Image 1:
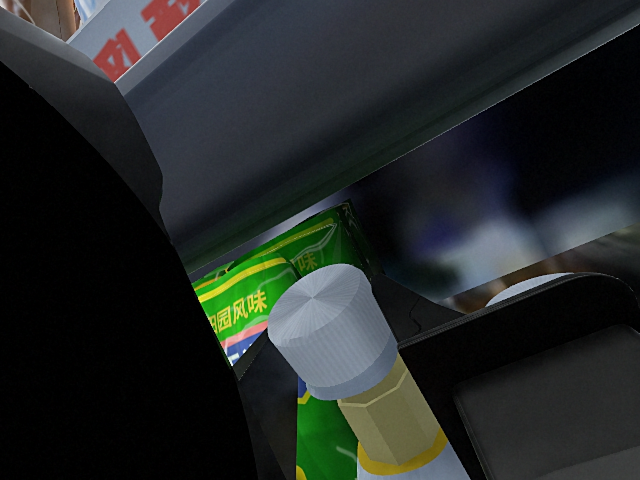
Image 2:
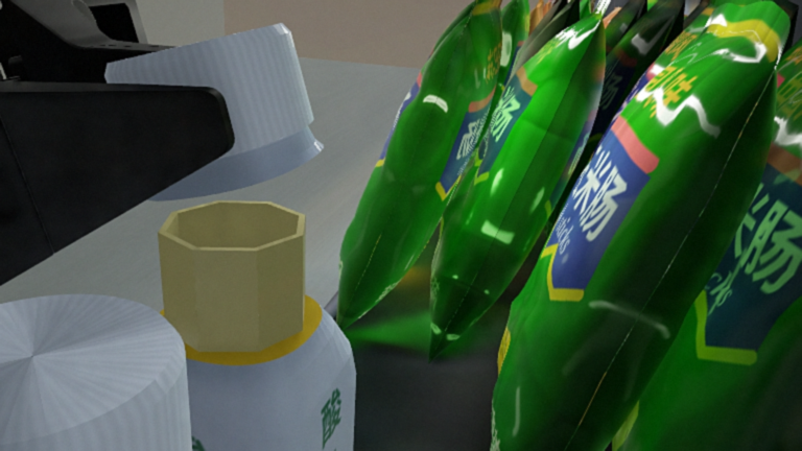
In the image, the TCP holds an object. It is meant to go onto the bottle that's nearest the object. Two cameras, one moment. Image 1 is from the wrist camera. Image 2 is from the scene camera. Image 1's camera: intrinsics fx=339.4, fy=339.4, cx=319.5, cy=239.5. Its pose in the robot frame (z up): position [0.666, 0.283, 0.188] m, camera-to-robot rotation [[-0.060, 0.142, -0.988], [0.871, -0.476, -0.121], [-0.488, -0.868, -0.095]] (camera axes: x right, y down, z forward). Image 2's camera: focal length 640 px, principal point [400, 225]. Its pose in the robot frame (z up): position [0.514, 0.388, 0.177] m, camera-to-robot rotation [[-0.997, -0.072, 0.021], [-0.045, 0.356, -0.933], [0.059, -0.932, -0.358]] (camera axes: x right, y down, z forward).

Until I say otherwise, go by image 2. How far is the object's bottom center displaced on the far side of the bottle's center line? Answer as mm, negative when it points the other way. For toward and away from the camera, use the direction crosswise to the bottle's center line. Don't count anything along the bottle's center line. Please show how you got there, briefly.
Image 2: bottom at [236, 169], bottle at [235, 223]
Image 1: bottom at [350, 352], bottle at [371, 375]
Let g be the gap along the axis, d the offset away from image 2's camera, and s the offset to the right in image 2
s ≈ 0.7 mm
In image 2 it looks 11.4 mm out along the axis: 0.93 g + 0.36 d = 11.4
In image 1 it looks -2.6 mm across the axis (right is positive): -0.99 d - 0.1 s = -2.6
Solving: g = 11.3 mm, d = 2.6 mm
Answer: 2.6
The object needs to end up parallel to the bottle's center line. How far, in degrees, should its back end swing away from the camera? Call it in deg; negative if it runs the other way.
-5
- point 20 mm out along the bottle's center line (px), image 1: [344, 328]
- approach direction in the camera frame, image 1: [0.49, 0.87, 0.10]
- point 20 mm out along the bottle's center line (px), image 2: [232, 130]
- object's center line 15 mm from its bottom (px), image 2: [215, 99]
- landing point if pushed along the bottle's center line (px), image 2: [238, 218]
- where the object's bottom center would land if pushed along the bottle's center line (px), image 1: [365, 379]
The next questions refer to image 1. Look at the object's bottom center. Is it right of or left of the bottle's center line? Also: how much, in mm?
2.6 mm left
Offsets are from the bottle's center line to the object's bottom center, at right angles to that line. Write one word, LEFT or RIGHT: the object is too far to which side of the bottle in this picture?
LEFT
